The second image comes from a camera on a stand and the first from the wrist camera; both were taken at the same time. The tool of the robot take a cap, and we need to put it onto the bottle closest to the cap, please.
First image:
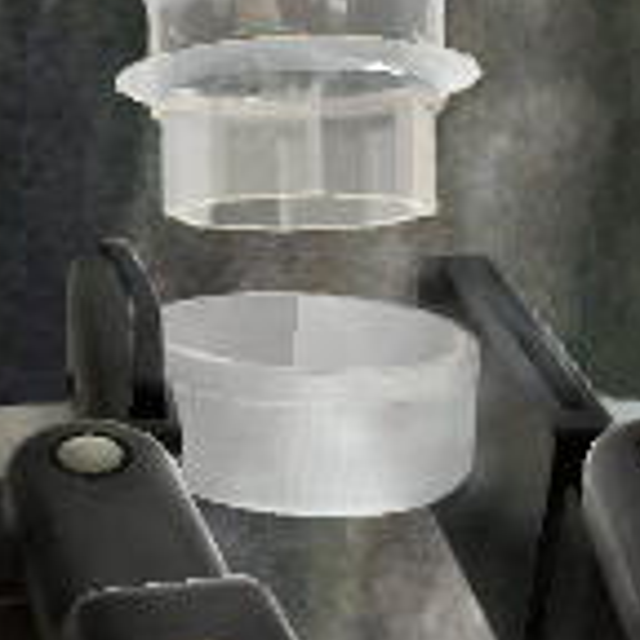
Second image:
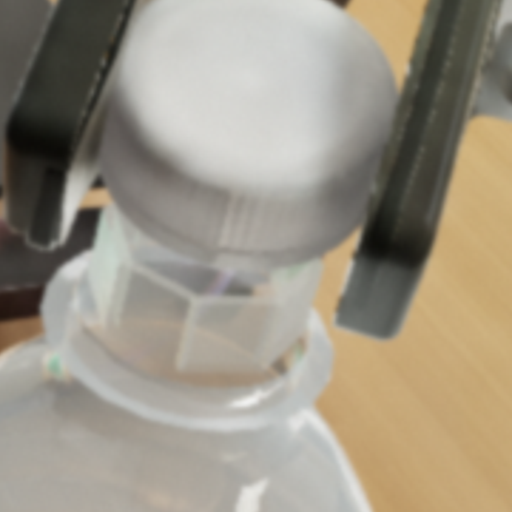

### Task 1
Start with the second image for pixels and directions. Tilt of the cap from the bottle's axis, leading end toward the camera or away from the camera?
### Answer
away

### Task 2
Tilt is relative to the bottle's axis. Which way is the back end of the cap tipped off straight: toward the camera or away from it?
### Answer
The back end is tipped toward the camera.
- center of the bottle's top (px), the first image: x=300, y=213
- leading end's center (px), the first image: x=307, y=329
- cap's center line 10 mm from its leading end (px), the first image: x=302, y=441
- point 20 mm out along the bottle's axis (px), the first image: x=306, y=446
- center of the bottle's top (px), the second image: x=214, y=237
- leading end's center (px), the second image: x=238, y=155
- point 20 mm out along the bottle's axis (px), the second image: x=257, y=70
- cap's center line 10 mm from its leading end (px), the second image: x=253, y=88
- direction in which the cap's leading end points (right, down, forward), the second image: [-0.16, 0.70, 0.69]
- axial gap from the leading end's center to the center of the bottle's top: 10 mm
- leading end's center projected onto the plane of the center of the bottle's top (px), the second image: x=217, y=237
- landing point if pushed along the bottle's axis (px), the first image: x=304, y=212
